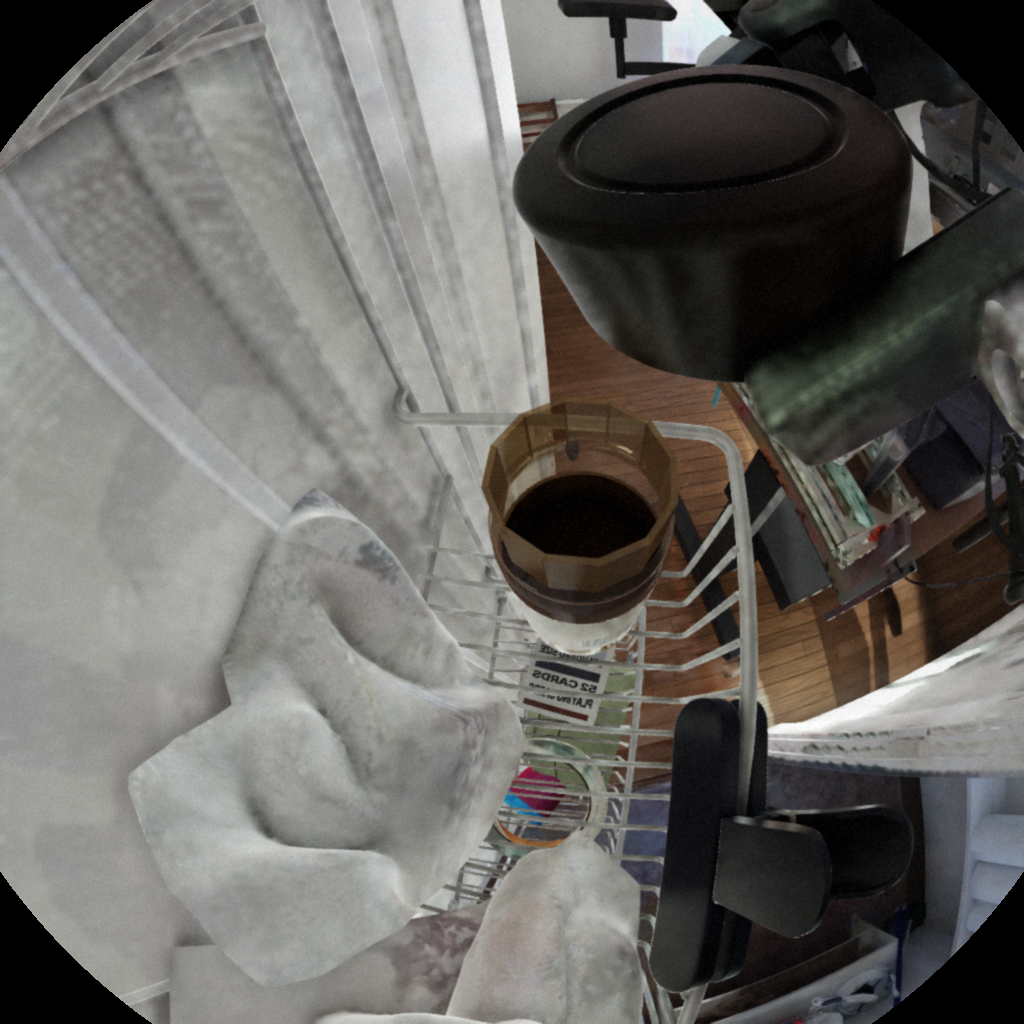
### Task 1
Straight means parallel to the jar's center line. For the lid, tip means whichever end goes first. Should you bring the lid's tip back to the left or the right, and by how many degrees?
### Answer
The left, 19°
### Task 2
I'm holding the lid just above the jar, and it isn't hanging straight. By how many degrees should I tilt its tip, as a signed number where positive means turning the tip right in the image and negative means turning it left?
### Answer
-19°
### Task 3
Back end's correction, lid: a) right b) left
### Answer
a
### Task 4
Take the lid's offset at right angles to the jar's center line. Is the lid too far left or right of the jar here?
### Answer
right
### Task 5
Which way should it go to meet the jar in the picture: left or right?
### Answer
Left
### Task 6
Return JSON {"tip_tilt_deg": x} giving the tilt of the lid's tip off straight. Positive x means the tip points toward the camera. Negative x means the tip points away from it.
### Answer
{"tip_tilt_deg": -13}
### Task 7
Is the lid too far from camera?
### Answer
Yes
